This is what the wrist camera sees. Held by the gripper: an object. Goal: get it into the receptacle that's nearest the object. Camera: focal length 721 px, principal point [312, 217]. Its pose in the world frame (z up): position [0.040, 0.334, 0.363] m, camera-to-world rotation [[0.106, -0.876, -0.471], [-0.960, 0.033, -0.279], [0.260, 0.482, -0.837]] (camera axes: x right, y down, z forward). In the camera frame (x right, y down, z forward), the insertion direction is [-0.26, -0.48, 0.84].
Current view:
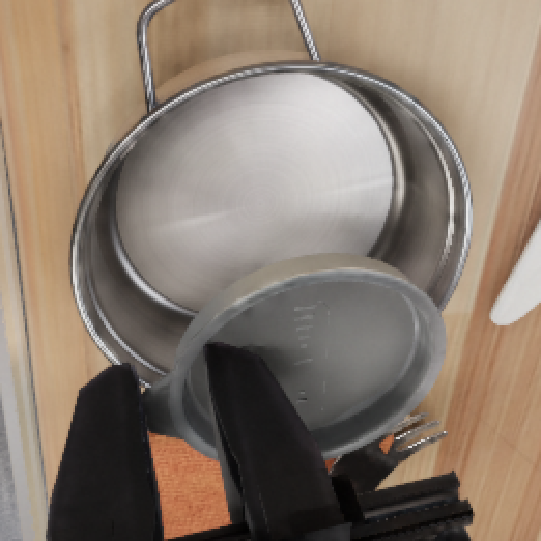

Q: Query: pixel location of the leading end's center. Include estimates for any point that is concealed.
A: [304, 353]
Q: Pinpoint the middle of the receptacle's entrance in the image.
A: [285, 262]
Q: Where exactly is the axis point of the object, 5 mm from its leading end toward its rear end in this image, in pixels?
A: [309, 369]
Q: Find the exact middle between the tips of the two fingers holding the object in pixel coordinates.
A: [174, 385]
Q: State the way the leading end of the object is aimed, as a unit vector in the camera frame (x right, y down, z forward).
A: [-0.26, -0.59, 0.77]
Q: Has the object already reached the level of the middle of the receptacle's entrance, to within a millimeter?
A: No
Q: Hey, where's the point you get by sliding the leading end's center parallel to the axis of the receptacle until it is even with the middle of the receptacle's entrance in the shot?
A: [290, 317]
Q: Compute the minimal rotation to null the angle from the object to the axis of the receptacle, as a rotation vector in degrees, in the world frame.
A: [-1, 7, 0]
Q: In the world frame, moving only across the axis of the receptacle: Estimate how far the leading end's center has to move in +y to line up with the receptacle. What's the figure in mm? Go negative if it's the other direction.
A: +2.6
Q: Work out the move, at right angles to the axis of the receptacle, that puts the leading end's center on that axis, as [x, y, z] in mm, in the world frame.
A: [16.4, 2.6, 0.0]
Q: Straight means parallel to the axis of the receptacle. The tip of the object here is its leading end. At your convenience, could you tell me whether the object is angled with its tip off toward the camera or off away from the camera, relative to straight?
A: Toward
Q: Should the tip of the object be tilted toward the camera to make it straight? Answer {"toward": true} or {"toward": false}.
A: {"toward": false}
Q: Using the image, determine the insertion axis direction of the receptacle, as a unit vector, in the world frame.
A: [0.00, 0.00, -1.00]
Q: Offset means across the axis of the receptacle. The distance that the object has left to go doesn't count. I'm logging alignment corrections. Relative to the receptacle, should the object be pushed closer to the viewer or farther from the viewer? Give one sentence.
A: It should be pushed closer to the viewer.
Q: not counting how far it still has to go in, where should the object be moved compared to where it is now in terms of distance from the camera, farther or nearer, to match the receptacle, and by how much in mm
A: nearer, 16.1 mm
